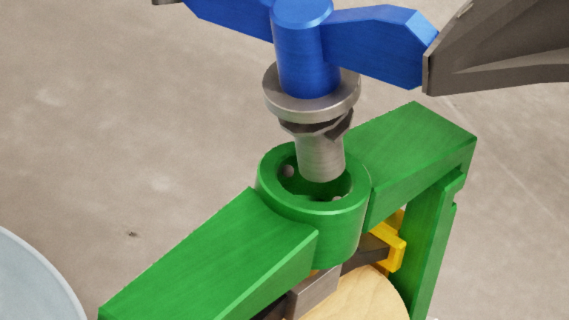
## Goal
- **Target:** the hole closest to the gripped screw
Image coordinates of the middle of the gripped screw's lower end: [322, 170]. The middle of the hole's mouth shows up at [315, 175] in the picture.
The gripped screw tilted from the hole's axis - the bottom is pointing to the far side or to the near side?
far side
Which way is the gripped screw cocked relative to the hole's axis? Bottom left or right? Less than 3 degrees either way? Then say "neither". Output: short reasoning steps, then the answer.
Bottom at [322, 170]
50 mm back along its center line: [302, 14]
If it were straight, that would be at [356, 4]
The difference has a component of 51.3 px left
At about 4.3 px/mm, that's 51.3 / 4.3 = 11.9 mm
Its top leans asin(11.9 / 50) = 14° that way, so its bottom points right
So: right
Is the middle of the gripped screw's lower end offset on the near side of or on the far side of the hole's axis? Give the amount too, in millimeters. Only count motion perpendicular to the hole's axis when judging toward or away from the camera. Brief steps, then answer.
Bottom at [322, 170], hole at [315, 175]
Gap along the axis ≈ 4.1 mm
Pushed straight in, it lands at [320, 182]
Its miss has a component of 6.4 px to the near side
Scale that way ≈ 2.39 px/mm
Offset = 6.4 / 2.39 = 2.7 mm
So: near side, 2.7 mm
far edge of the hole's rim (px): [319, 152]
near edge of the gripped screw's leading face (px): [319, 186]
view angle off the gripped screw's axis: 47 degrees
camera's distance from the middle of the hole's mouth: 37.4 cm
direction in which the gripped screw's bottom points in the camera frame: [0.11, 0.73, 0.68]
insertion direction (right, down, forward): [-0.14, 0.78, 0.61]
